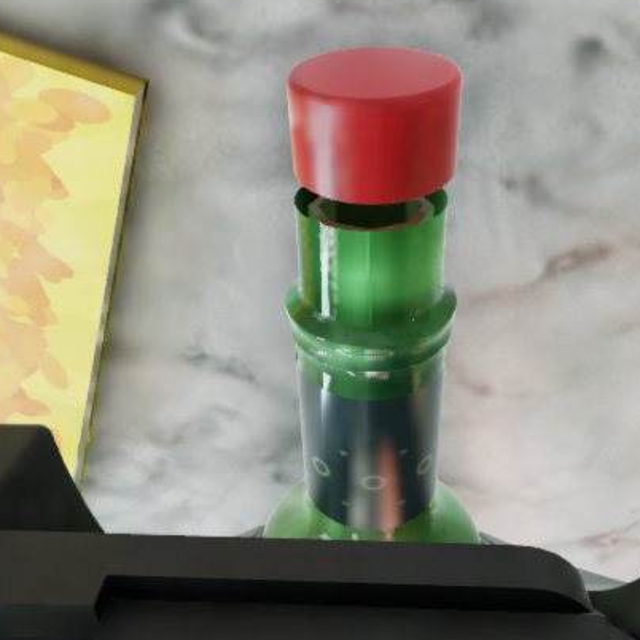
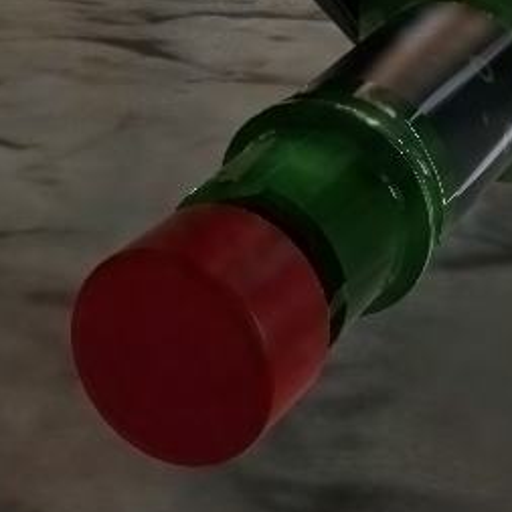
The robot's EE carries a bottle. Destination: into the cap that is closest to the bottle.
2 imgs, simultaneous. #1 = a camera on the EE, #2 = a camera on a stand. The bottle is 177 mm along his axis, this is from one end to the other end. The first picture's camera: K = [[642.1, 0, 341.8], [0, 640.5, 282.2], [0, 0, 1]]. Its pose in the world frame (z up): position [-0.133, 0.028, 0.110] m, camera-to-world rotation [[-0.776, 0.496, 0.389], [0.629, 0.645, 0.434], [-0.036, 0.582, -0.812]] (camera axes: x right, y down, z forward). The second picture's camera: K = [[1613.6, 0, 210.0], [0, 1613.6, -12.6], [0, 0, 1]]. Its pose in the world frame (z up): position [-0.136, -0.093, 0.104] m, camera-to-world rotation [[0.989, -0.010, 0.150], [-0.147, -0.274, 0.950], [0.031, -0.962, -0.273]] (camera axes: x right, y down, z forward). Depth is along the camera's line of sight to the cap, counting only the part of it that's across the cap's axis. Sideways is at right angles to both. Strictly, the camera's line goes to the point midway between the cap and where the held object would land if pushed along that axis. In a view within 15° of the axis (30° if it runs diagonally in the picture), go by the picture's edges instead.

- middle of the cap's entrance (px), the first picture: (374, 165)
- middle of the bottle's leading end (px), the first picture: (370, 197)
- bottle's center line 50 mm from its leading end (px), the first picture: (370, 444)
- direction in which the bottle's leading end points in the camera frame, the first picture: [-0.02, -0.85, -0.52]
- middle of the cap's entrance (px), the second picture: (230, 307)
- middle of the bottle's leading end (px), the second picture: (252, 276)
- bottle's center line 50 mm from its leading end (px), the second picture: (427, 110)
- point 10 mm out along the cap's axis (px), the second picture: (272, 271)
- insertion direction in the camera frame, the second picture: [-0.48, 0.23, -0.85]
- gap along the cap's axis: 0.39 cm
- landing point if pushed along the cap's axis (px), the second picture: (235, 290)
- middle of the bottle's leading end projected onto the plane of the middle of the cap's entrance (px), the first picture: (370, 172)
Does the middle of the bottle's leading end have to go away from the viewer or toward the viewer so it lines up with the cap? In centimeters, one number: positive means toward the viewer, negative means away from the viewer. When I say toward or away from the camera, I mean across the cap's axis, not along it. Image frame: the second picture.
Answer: -0.20
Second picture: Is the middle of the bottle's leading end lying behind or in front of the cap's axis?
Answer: in front
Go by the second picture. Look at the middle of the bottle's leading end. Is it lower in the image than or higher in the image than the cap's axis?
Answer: higher
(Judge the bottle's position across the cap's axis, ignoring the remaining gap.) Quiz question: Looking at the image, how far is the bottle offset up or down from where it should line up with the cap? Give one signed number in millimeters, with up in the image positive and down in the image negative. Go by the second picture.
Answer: +1.0 mm
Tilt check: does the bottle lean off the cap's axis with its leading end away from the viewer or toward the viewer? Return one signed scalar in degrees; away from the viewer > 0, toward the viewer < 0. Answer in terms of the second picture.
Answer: 3.5
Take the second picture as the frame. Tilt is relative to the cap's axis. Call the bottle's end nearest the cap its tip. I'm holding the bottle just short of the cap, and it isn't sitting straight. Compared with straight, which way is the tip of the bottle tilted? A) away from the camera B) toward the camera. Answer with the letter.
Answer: A
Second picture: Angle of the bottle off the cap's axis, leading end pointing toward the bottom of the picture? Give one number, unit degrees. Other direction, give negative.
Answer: 2.4
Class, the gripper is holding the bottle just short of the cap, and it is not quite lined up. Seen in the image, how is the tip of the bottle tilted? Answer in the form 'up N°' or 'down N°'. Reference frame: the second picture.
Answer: down 2.4°
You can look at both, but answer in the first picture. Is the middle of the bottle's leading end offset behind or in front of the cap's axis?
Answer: in front
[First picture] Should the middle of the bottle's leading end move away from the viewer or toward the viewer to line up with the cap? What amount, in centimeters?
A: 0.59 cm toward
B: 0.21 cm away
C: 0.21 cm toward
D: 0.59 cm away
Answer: B
